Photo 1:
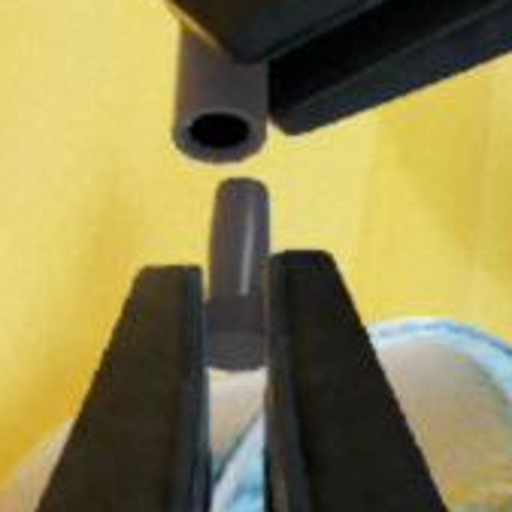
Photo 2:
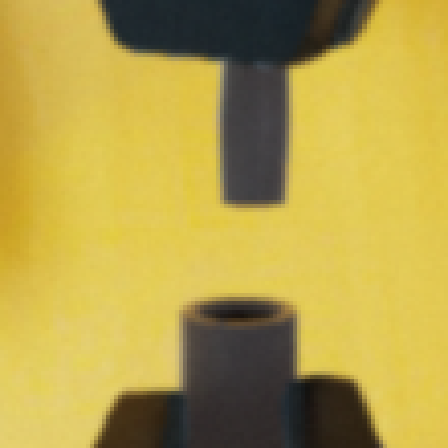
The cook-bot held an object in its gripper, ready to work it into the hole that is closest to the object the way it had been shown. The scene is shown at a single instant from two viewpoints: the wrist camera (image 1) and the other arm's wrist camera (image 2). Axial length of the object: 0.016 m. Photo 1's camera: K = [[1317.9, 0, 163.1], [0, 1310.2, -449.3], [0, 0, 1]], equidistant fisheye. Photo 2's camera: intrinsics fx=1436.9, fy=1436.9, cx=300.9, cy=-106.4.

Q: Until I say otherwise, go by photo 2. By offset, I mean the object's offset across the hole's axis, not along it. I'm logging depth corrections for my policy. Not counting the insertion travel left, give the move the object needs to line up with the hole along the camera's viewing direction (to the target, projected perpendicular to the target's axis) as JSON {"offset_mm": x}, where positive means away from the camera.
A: {"offset_mm": 2.9}

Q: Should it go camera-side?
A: No.

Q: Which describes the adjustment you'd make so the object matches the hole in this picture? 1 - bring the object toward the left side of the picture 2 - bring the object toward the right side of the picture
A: 1

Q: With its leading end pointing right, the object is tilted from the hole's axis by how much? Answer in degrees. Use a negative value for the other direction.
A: +0.7

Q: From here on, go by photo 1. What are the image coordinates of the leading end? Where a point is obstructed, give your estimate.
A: (241, 192)

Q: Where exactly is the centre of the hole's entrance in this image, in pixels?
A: (219, 135)

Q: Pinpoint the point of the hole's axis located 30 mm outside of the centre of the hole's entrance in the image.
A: (199, 427)

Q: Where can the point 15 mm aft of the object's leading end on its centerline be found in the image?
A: (235, 341)

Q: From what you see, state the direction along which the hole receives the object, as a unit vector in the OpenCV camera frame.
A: [0.08, -0.41, 0.91]

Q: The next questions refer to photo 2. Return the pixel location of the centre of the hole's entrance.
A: (238, 311)

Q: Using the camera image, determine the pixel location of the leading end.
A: (253, 202)

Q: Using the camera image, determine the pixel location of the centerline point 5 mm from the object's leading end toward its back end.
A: (254, 130)

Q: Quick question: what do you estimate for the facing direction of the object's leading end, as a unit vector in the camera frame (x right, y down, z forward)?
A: [-0.01, 1.00, -0.07]

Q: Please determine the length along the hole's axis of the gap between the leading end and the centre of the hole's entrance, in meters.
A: 0.0082 m

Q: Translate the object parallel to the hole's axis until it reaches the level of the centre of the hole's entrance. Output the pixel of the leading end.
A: (251, 320)

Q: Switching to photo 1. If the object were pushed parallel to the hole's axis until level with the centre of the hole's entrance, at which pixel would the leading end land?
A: (244, 121)
